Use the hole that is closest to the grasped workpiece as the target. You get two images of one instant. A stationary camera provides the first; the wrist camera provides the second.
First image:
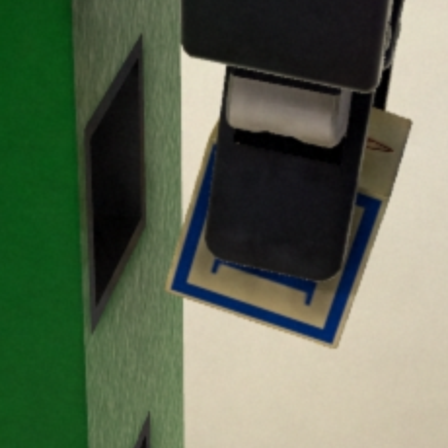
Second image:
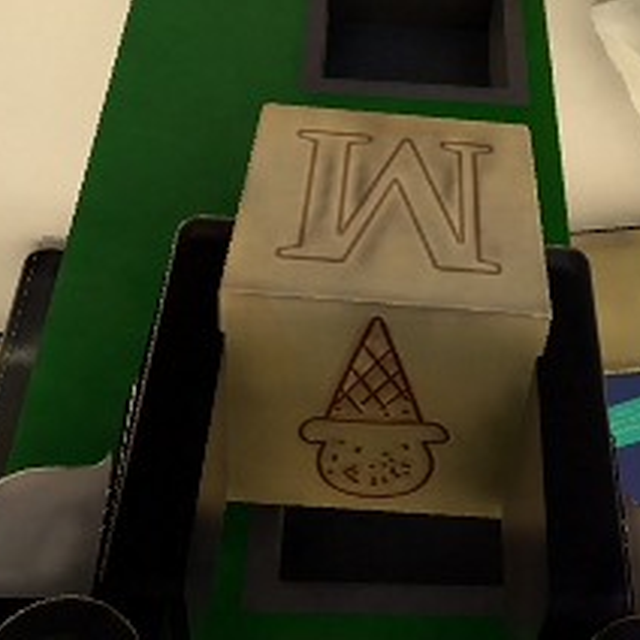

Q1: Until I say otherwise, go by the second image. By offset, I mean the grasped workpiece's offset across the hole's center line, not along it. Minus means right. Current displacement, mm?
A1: 5.6 mm
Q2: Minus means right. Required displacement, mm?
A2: -5.6 mm
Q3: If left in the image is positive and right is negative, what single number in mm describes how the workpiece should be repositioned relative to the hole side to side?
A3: -5.6 mm
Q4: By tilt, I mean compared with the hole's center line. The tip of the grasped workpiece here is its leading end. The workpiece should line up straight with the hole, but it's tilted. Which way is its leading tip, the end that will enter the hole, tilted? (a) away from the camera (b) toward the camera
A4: b
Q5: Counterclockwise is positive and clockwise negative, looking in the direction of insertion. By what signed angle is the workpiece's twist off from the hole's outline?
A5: -2°
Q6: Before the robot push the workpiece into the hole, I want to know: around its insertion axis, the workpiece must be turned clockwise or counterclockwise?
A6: Counterclockwise
